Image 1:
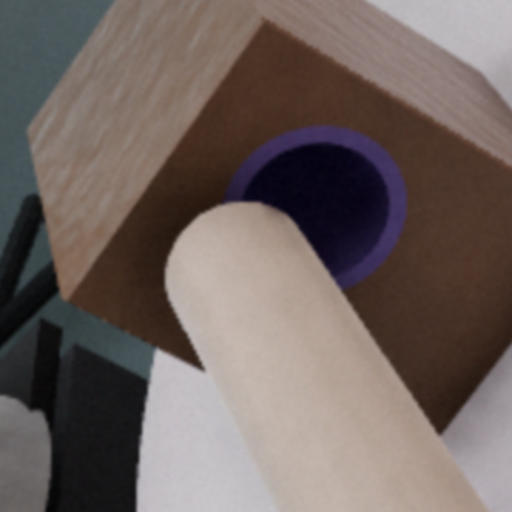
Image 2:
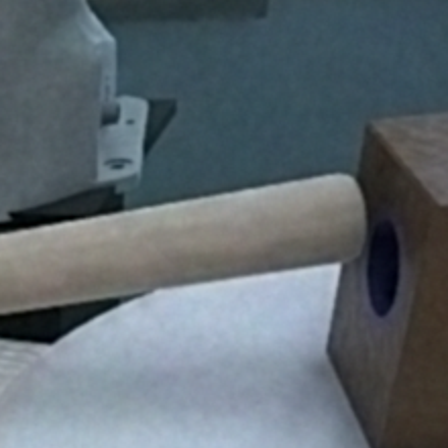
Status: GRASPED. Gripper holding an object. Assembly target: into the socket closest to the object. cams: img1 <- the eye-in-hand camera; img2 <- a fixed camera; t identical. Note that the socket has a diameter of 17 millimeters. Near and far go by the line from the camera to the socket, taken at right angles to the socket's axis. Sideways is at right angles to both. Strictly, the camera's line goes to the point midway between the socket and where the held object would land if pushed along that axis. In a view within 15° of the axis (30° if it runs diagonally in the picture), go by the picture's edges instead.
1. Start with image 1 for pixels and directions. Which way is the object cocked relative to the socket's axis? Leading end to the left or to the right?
left

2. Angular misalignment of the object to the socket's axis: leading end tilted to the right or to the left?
left

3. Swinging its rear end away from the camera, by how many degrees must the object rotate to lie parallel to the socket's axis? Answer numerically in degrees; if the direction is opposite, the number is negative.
-4

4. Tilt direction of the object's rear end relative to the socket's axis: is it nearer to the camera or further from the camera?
further
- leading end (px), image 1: (230, 258)
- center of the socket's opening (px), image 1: (314, 213)
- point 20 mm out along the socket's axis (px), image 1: (359, 303)
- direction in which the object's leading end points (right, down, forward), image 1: [-0.29, -0.38, 0.88]
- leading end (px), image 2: (355, 216)
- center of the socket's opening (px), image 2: (382, 268)
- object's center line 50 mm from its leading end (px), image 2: (54, 265)
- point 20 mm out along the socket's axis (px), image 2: (249, 275)
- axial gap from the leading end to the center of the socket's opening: 0.30 cm
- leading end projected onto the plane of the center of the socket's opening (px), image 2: (376, 214)
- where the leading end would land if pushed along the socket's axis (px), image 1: (225, 245)

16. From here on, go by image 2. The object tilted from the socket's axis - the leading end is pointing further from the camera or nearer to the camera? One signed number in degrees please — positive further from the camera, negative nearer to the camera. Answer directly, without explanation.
-1
